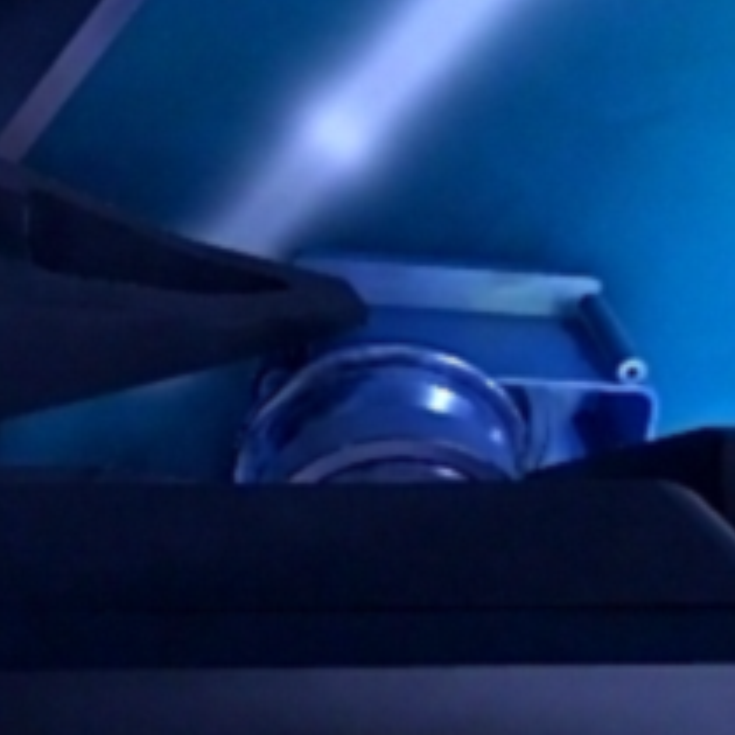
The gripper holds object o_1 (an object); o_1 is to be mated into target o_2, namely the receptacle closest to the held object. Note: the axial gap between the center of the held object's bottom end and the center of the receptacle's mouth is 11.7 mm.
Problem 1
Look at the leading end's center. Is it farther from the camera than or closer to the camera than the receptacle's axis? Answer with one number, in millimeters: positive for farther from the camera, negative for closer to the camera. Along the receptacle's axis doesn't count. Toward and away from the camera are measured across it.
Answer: -19

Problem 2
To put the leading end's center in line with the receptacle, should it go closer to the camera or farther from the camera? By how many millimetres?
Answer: Farther, 19 mm

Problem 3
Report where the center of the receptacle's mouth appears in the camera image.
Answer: [443, 502]

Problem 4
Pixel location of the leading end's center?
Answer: [382, 466]

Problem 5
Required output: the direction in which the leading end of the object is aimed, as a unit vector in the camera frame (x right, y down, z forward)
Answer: [-0.07, -0.44, 0.89]

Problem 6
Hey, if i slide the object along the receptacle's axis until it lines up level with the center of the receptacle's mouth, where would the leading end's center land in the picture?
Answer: [379, 430]

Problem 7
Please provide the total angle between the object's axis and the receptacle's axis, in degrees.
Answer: 1°

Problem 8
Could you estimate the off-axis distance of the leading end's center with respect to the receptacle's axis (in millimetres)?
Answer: 22 mm
